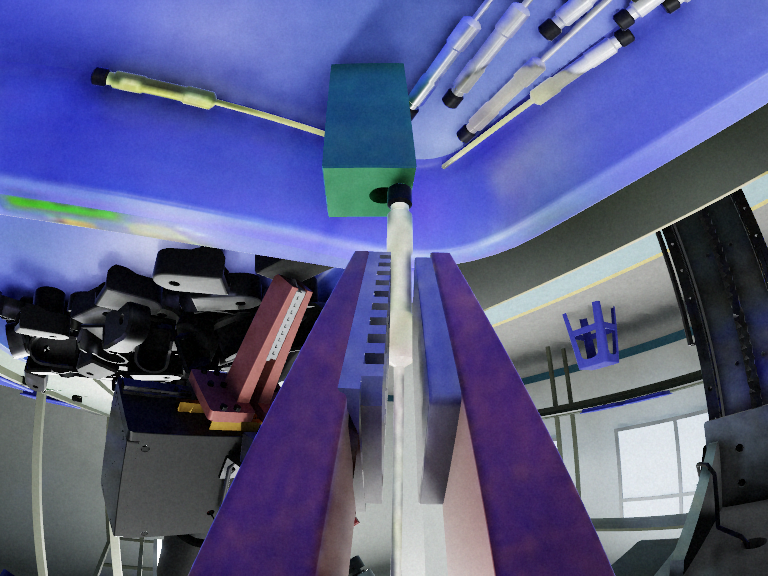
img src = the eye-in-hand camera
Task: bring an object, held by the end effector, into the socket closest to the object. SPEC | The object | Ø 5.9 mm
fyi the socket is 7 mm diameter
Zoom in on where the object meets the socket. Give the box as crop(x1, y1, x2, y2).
crop(320, 140, 500, 320)
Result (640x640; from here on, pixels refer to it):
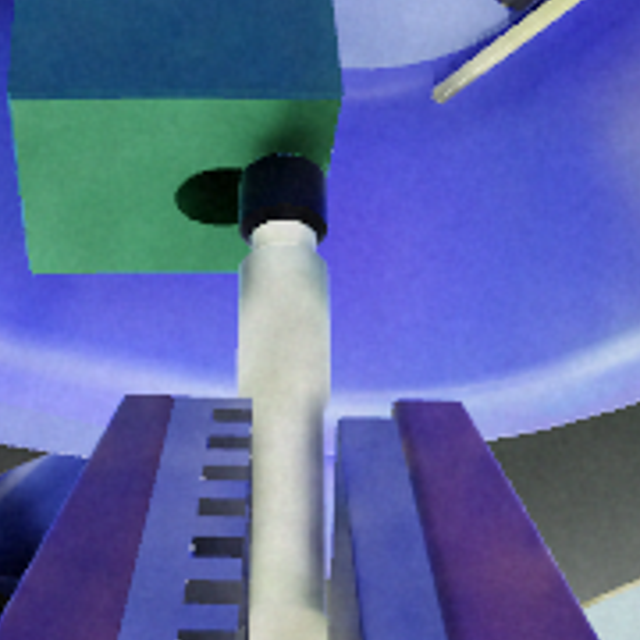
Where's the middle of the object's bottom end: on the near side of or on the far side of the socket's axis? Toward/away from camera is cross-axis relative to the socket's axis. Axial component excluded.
near side
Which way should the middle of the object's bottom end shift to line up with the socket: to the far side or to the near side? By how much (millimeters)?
far side, 4.0 mm
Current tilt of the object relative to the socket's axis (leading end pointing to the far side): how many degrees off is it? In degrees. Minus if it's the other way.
1
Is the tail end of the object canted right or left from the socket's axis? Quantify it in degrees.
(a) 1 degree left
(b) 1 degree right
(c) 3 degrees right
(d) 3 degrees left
d
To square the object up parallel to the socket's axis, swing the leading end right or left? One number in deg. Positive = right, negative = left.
-3
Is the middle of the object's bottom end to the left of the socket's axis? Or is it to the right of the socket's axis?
right
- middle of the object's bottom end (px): [283, 173]
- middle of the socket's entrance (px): [224, 197]
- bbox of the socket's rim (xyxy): [175, 167, 274, 226]
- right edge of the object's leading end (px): [326, 172]
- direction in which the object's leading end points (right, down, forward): [0.02, -0.91, 0.40]
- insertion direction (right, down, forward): [-0.04, -0.92, 0.39]
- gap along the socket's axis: 1.2 mm
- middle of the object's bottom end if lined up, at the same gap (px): [225, 210]
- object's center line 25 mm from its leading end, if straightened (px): [306, 508]
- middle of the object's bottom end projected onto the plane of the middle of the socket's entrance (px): [282, 159]
